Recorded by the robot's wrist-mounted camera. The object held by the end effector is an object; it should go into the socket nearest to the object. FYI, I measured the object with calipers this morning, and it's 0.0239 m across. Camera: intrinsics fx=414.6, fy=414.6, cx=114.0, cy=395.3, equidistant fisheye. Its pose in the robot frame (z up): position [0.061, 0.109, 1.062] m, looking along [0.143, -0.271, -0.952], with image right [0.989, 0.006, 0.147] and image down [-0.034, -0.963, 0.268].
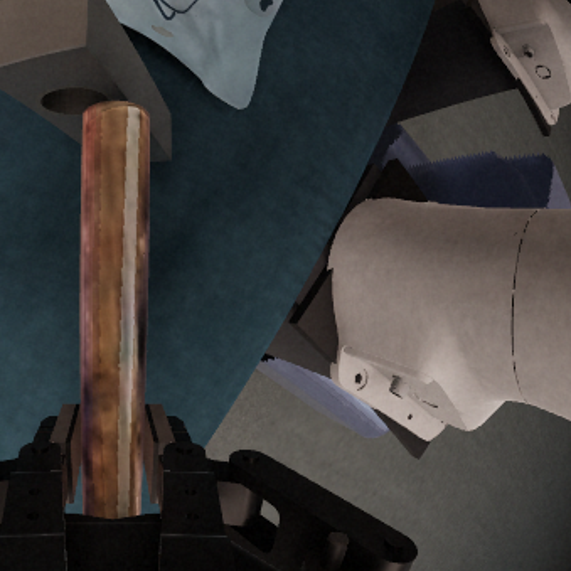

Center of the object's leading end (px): (116, 111)
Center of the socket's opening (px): (74, 102)
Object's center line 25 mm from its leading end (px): (115, 174)
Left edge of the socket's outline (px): (40, 103)
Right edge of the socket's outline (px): (108, 102)
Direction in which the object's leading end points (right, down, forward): [0.01, -0.96, -0.27]
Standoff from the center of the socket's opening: 8.4 mm
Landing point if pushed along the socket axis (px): (116, 92)
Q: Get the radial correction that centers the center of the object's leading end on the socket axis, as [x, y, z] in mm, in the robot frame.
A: [-14.4, 0.0, -10.9]
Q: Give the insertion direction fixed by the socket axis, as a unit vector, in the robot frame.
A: [0.00, 1.00, 0.00]
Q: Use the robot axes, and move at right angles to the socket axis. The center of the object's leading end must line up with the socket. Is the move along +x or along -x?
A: -x
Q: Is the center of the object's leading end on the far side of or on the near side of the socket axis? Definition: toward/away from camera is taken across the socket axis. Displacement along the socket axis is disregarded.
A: Near side
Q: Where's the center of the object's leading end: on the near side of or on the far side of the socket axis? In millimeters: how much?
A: 9.5 mm to the near side
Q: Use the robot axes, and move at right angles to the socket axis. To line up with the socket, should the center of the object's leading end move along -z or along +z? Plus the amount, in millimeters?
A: 10.9 mm -z
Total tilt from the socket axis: 0°
